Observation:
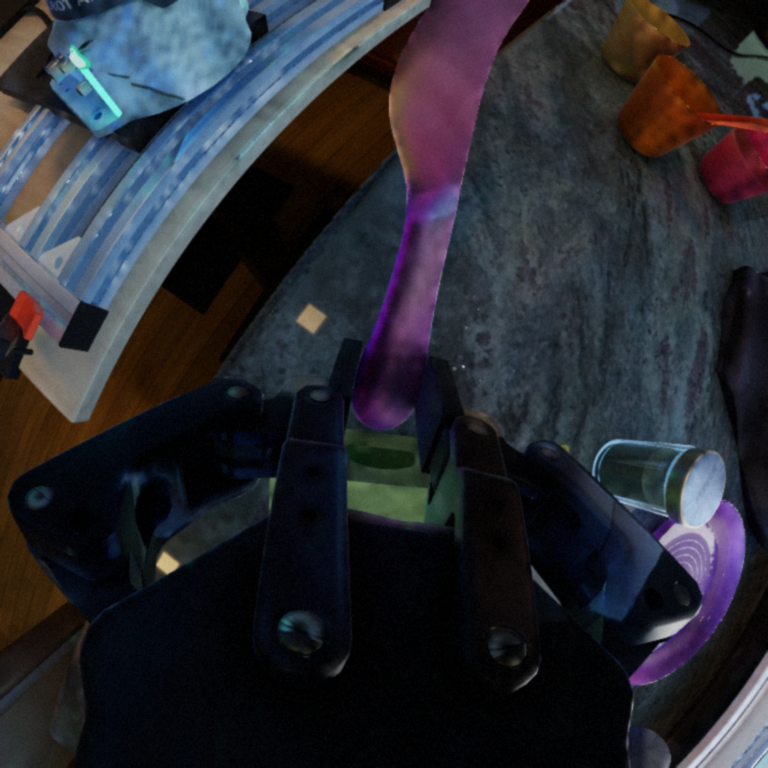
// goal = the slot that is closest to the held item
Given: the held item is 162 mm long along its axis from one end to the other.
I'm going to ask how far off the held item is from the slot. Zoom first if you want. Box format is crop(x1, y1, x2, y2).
crop(250, 220, 590, 560)
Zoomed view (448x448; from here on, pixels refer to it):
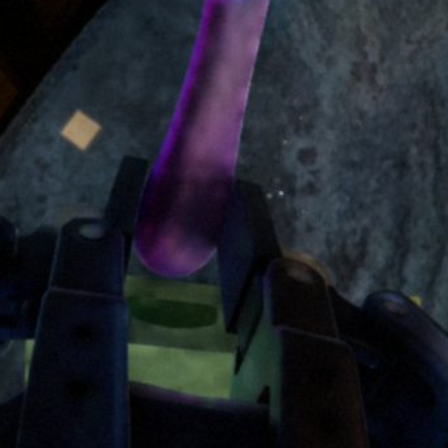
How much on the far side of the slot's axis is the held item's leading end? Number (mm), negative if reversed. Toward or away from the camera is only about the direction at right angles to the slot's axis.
-1.6
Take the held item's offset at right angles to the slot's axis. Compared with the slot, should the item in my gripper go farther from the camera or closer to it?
It should go farther from the camera.
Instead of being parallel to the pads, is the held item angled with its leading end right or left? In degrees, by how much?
2.2° right
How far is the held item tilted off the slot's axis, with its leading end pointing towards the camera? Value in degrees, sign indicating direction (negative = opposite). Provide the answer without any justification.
-9.7
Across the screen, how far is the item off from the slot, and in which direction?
4.2 mm to the left
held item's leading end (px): [170, 268]
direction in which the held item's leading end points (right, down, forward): [-0.18, 0.77, 0.62]
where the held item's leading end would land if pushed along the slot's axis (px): [159, 313]
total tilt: 9.7°
